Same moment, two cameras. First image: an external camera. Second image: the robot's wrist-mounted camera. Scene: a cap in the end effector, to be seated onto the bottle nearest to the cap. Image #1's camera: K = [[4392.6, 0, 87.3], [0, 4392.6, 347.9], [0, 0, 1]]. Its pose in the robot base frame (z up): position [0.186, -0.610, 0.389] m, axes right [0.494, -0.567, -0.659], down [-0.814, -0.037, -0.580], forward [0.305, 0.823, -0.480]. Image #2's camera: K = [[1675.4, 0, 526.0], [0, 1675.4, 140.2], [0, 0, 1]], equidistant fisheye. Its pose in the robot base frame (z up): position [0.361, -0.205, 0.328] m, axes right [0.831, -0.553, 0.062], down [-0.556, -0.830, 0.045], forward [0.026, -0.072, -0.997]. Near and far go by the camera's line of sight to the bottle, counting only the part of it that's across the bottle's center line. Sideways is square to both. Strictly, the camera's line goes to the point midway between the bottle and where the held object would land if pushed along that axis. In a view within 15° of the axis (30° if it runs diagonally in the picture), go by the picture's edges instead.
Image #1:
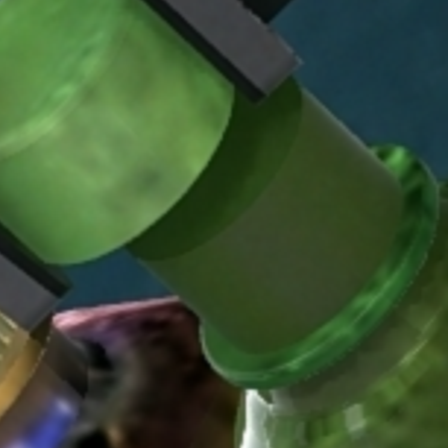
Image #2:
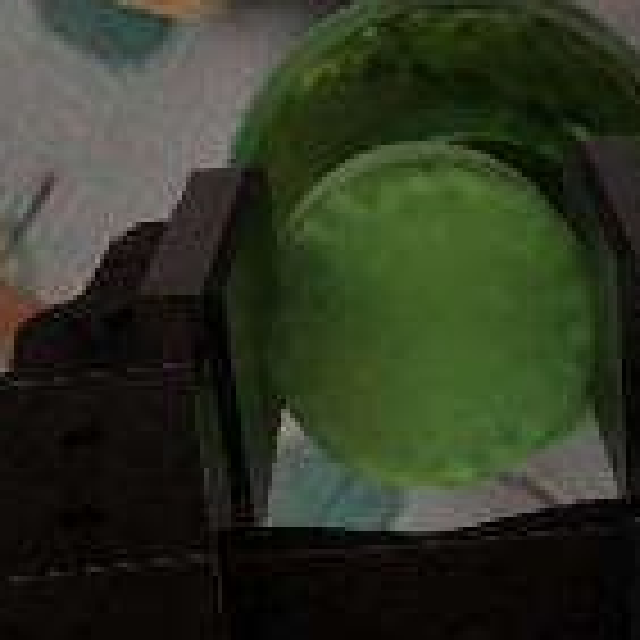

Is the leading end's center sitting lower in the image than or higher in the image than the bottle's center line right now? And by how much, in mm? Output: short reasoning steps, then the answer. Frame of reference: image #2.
Leading end at (424, 295), bottle at (477, 269)
Gap along the axis ≈ 8.2 mm
Pushed straight on, it lands at (424, 284)
Its miss has a component of 14.9 px down in the image
Scale that way ≈ 9.98 px/mm
Offset = 14.9 / 9.98 = 1.5 mm
Answer: Lower, 1.5 mm

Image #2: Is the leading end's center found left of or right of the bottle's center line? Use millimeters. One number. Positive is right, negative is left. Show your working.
Leading end at (424, 295), bottle at (477, 269)
Gap along the axis ≈ 8.2 mm
Pushed straight on, it lands at (424, 284)
Its miss has a component of 53.3 px left
Scale that way ≈ 10.07 px/mm
Offset = 53.3 / 10.07 = 5.3 mm
Answer: -5.3

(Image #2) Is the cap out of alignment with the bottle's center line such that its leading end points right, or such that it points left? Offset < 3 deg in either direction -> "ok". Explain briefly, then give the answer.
Leading end at (424, 295)
10 mm back along its center line: (428, 312)
If it were straight, that would be at (424, 310)
The difference has a component of 3.6 px right
At about 11.29 px/mm, that's 3.6 / 11.29 = 0.3 mm
Its tail end leans asin(0.3 / 10) = 2° that way, so its leading end points left
Answer: ok

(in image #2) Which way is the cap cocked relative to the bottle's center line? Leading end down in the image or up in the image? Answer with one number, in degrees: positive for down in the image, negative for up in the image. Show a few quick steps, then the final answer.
Leading end at (424, 295)
10 mm back along its center line: (428, 312)
If it were straight, that would be at (424, 310)
The difference has a component of 2.0 px down in the image
At about 11.16 px/mm, that's 2.0 / 11.16 = 0.2 mm
Its tail end leans asin(0.2 / 10) = 1° that way, so its leading end points up in the image
Answer: -1
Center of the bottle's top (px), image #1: (209, 164)
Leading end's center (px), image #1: (127, 157)
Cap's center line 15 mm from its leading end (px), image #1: (39, 70)
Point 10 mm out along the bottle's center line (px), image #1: (149, 108)
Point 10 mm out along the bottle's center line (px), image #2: (481, 282)
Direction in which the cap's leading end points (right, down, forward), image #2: [-0.09, -0.06, 0.99]
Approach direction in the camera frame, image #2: [-0.06, -0.05, 1.00]
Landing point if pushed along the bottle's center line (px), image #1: (177, 202)

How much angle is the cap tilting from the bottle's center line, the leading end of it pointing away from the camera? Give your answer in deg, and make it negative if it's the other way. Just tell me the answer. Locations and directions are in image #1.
1

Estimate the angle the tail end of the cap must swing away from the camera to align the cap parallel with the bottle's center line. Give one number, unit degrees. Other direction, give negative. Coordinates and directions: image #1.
1
